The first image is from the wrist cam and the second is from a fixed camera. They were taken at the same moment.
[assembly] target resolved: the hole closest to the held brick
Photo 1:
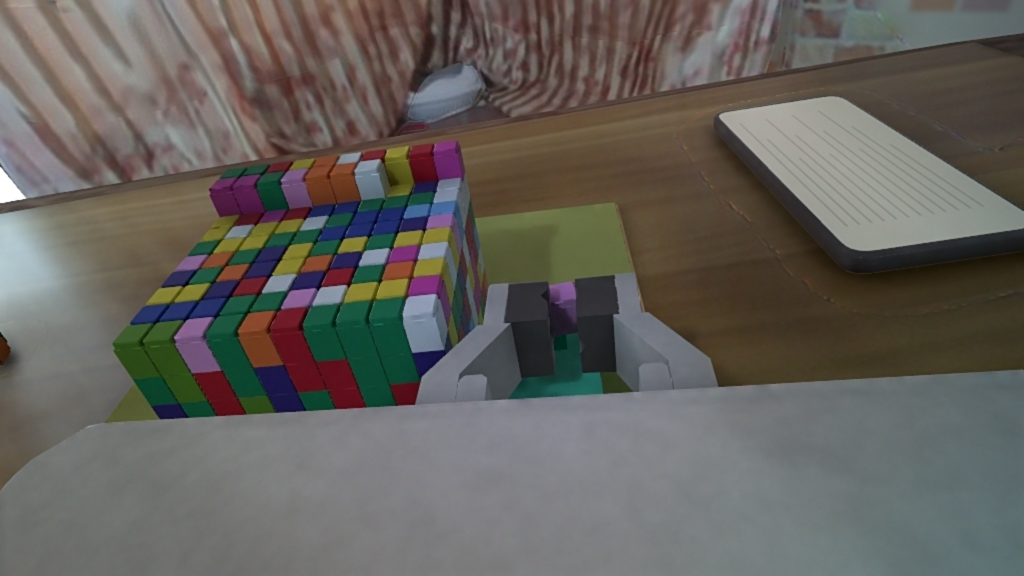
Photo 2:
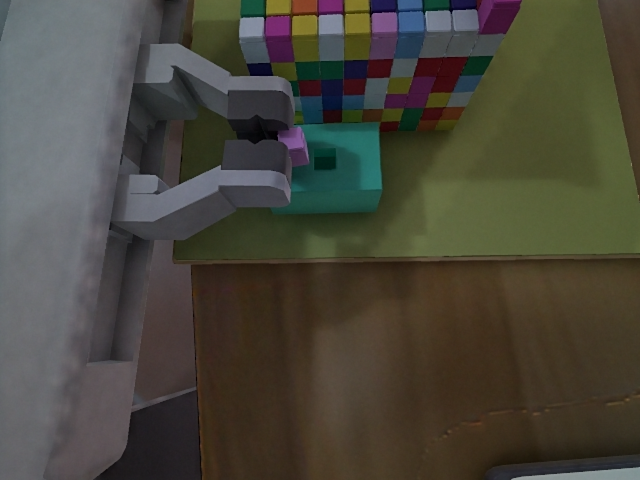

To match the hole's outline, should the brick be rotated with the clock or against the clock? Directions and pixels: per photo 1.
with
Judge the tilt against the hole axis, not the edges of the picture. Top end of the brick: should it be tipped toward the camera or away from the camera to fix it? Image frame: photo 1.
away
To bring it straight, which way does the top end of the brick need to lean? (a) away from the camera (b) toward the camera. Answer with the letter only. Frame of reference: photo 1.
a
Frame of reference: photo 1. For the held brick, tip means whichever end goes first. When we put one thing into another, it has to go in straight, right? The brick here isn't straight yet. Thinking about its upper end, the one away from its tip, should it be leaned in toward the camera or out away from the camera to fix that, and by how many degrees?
Out away from the camera, 4.4 degrees.
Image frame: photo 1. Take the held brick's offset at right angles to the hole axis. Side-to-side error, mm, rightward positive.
4.4 mm
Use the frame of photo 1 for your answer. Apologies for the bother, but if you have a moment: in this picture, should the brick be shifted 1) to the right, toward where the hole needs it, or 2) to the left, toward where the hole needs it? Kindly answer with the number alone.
2
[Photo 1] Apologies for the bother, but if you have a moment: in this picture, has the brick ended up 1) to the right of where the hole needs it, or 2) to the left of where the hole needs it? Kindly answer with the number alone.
1
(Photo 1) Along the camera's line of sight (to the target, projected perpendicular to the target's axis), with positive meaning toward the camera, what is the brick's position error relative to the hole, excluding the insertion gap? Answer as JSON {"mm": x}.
{"mm": 9.0}
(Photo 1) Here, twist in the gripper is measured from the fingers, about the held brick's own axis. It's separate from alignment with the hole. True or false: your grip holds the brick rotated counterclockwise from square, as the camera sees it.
True
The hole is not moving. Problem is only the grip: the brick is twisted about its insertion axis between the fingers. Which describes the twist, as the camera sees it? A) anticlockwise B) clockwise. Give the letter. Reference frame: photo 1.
A
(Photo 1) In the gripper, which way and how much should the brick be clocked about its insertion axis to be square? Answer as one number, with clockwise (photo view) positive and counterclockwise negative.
9.6°
